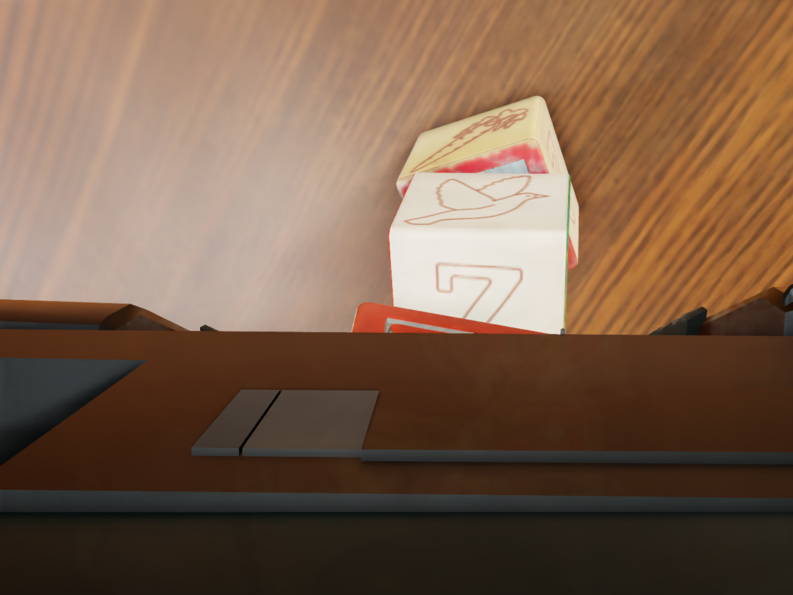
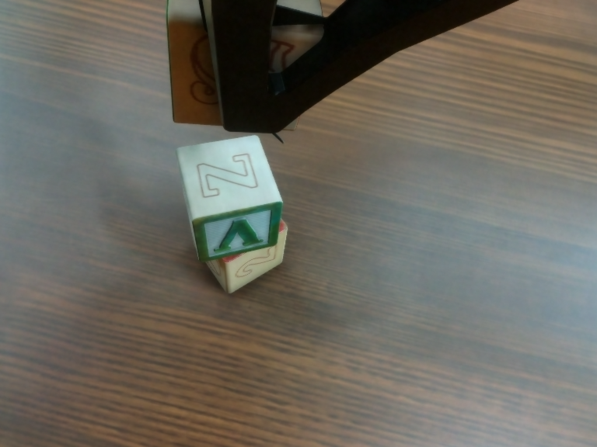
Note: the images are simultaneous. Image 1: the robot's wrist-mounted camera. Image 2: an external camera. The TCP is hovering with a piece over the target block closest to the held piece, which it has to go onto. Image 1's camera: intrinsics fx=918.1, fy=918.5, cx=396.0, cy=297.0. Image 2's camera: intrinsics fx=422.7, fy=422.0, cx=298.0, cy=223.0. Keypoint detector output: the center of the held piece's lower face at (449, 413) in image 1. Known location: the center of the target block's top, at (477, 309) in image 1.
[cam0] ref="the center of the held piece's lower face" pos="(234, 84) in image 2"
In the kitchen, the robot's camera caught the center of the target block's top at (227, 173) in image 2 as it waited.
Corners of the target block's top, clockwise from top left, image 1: (385, 230), (569, 234), (564, 384), (395, 376)
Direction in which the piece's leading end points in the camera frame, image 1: [0.06, -0.41, 0.91]
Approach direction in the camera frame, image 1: [0.18, -0.47, 0.86]
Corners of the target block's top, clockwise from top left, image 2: (174, 146), (258, 133), (283, 201), (191, 220)
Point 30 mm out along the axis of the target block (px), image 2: (224, 103)
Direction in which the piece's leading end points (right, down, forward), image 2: [-0.21, 0.44, 0.87]
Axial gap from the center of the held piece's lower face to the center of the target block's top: 35.7 mm
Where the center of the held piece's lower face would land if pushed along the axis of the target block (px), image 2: (236, 171)
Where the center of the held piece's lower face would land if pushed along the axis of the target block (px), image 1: (475, 294)

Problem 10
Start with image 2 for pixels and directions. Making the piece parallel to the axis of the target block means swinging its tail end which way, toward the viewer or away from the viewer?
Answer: Away

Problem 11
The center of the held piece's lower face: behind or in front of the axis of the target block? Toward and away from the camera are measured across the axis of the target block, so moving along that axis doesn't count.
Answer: Behind

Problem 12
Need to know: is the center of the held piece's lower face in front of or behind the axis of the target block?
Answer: Behind

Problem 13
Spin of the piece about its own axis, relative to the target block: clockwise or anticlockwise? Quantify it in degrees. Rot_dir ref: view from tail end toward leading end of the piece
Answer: Clockwise, 12°

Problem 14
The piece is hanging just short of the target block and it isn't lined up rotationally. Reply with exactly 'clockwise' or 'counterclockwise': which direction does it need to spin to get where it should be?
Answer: counterclockwise

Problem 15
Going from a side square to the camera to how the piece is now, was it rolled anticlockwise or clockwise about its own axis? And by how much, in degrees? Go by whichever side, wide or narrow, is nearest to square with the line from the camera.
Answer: Anticlockwise, 6°

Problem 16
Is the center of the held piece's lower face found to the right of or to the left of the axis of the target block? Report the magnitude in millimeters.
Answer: Right, 2.9 mm

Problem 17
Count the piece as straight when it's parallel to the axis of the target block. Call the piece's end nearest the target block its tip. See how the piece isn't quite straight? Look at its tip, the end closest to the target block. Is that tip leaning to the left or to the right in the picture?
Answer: Left

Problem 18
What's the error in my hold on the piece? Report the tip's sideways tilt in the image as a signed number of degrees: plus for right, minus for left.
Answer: -5°

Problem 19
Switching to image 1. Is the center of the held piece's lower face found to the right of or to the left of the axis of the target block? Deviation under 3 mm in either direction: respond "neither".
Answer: neither
